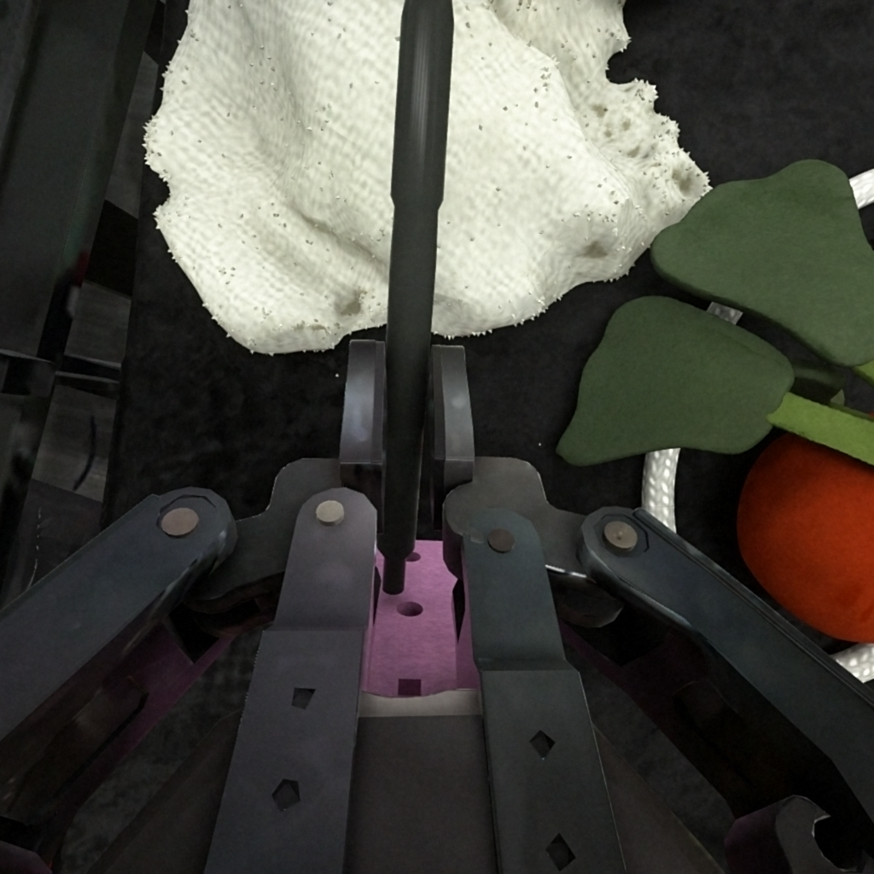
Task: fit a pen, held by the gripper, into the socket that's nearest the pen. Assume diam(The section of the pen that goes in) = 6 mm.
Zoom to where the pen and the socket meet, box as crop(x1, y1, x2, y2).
crop(290, 460, 500, 670)
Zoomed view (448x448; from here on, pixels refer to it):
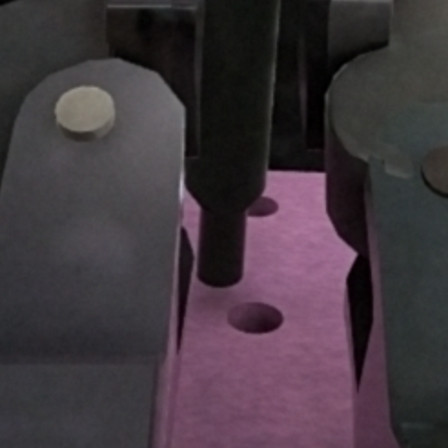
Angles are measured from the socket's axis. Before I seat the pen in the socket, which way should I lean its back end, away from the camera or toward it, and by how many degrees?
Away from the camera, by 5 degrees.
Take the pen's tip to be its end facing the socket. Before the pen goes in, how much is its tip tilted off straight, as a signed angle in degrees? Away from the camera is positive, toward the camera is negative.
+5°
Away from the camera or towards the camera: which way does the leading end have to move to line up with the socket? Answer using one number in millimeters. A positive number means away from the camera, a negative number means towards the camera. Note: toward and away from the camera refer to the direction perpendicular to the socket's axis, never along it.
-3.1
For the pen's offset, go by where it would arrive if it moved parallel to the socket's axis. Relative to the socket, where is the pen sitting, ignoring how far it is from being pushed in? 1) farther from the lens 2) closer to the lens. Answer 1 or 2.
1
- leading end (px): (219, 273)
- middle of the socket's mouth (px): (255, 317)
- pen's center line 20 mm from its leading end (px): (228, 132)
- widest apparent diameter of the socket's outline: 57 px
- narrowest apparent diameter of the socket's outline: 32 px
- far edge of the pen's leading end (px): (220, 258)
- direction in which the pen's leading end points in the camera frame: [-0.08, 0.93, 0.35]
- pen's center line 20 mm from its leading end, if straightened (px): (227, 125)
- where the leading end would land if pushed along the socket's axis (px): (218, 302)
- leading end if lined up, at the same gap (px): (257, 288)
